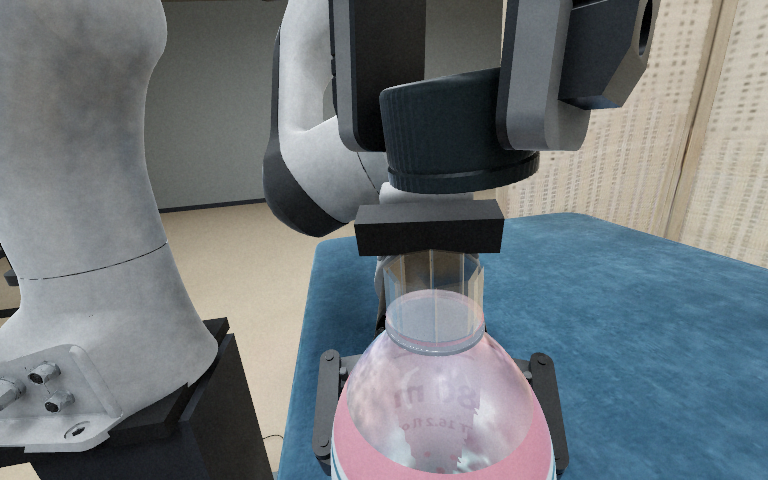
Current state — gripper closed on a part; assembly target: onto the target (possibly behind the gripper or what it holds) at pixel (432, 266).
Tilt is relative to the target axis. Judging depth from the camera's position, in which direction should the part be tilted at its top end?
Away from the camera's position
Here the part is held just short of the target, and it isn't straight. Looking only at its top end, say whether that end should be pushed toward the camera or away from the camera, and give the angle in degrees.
Away from the camera, 6°
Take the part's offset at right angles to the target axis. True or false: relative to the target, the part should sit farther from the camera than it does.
True
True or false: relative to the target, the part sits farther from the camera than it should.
False
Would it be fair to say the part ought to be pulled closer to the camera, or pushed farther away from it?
pushed
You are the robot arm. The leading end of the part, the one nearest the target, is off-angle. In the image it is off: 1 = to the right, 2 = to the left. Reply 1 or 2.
1
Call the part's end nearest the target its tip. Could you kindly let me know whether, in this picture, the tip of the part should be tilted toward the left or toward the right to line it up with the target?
The tip should be tilted toward the left.
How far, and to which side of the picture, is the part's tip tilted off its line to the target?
3° to the right
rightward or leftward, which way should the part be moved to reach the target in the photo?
leftward
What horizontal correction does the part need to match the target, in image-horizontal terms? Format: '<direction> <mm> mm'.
left 6.6 mm
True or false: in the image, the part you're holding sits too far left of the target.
False
